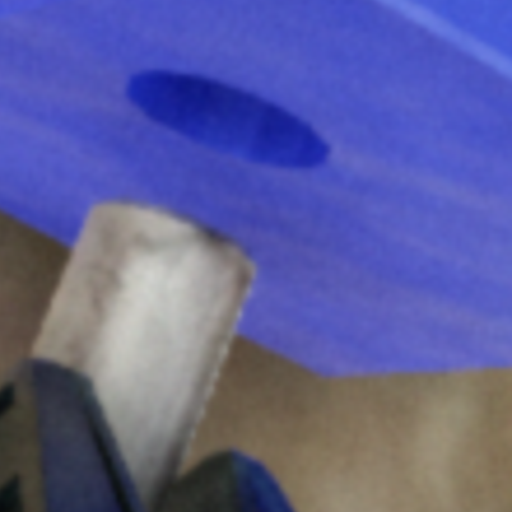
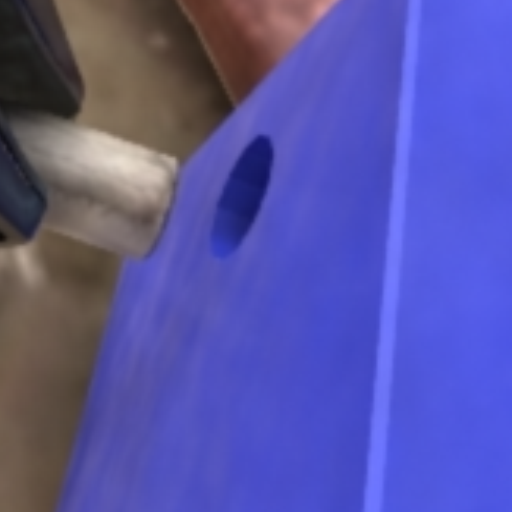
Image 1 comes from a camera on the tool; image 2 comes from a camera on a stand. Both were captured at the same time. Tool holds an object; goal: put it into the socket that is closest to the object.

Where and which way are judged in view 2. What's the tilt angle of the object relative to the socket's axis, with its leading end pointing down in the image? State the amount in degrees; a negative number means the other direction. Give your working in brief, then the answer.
Leading end at (162, 211)
10 mm back along its center line: (59, 173)
If it were straight, that would be at (61, 170)
The difference has a component of 4.2 px down in the image
At about 11.16 px/mm, that's 4.2 / 11.16 = 0.4 mm
Its tail end leans asin(0.4 / 10) = 2° that way, so its leading end points up in the image
So: -2
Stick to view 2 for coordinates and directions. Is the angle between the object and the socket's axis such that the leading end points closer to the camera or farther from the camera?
Closer
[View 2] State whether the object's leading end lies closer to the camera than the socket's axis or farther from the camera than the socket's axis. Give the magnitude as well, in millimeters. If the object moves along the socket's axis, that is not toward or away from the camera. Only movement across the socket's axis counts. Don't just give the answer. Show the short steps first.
View 2: leading end at (162, 211), socket at (240, 196)
View 1: leading end at (178, 229), socket at (226, 120)
Let g be the gap along the axis, d the offset away from view 2's camera, and s the offset downward in view 2
s ≈ 3.8 mm
In view 2 it looks 6.0 mm out along the axis: 0.95 g + 0.3 d - 0.01 s = 6.0
In view 1 it looks -0.4 mm across the axis (right is positive): -0.83 d + 0.55 s = -0.4
Solving: g = 5.4 mm, d = 3.0 mm
So: Farther, 3.0 mm
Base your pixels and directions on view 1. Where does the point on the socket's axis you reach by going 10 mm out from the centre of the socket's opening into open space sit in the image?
(164, 288)
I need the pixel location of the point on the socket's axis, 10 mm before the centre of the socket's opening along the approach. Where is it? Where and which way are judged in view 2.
(137, 154)
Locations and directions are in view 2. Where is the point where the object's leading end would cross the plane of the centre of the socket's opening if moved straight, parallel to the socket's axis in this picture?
(215, 232)
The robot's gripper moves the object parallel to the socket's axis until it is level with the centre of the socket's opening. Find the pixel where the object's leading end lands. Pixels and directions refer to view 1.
(210, 142)
